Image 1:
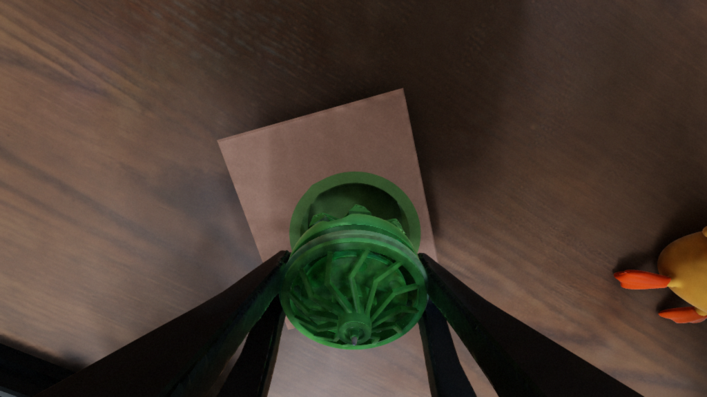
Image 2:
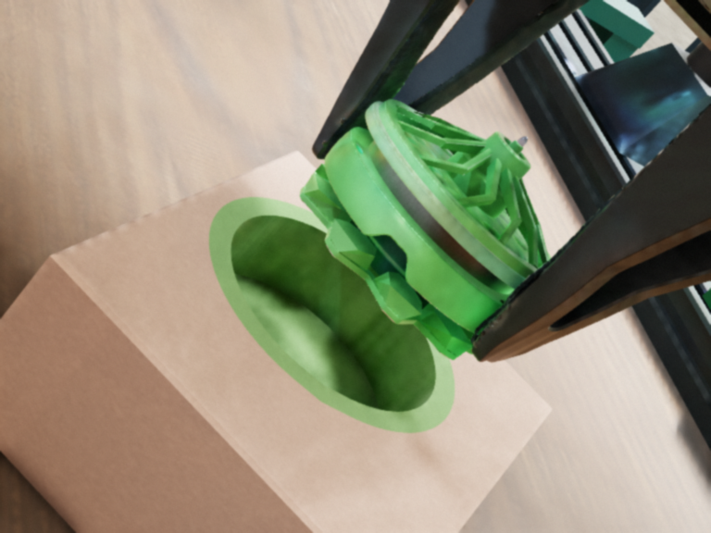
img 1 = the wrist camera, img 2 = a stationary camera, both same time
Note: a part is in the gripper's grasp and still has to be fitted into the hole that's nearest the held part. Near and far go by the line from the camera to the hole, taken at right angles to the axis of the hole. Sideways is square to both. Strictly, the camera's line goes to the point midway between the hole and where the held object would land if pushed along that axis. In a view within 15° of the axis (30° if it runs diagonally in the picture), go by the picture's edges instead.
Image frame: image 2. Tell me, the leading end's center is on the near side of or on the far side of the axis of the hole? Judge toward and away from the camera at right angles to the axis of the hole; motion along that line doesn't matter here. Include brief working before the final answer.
Image 2: leading end at [386, 269], hole at [336, 310]
Image 1: leading end at [353, 256], hole at [354, 236]
Let g be the gap along the axis, d the offset away from image 2's camera, and s the offset to the right in image 2
s ≈ 1.7 mm
In image 2 it looks 13.0 mm out along the axis: 0.88 g + 0.47 d = 13.0
In image 1 it looks 8.4 mm out along the axis: 0.37 g + 0.87 d + 0.33 s = 8.4
Solving: g = 12.9 mm, d = 3.5 mm
So: far side
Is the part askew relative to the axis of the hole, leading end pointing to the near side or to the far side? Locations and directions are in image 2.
near side
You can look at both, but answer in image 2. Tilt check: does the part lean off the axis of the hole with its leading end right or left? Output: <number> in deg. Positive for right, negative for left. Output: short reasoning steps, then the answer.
Leading end at [386, 269]
30 mm back along its center line: [494, 167]
If it were straight, that would be at [483, 166]
The difference has a component of 9.3 px right
At about 5.16 px/mm, that's 9.3 / 5.16 = 1.8 mm
Its rear end leans asin(1.8 / 30) = 3° that way, so its leading end points left
So: -3
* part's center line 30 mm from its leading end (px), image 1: [353, 317]
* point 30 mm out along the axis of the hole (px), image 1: [354, 268]
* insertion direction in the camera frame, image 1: [0.01, -0.21, 0.98]
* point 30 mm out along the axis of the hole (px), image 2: [429, 210]
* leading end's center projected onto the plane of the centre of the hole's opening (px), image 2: [348, 310]
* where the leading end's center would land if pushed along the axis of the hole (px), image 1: [353, 244]
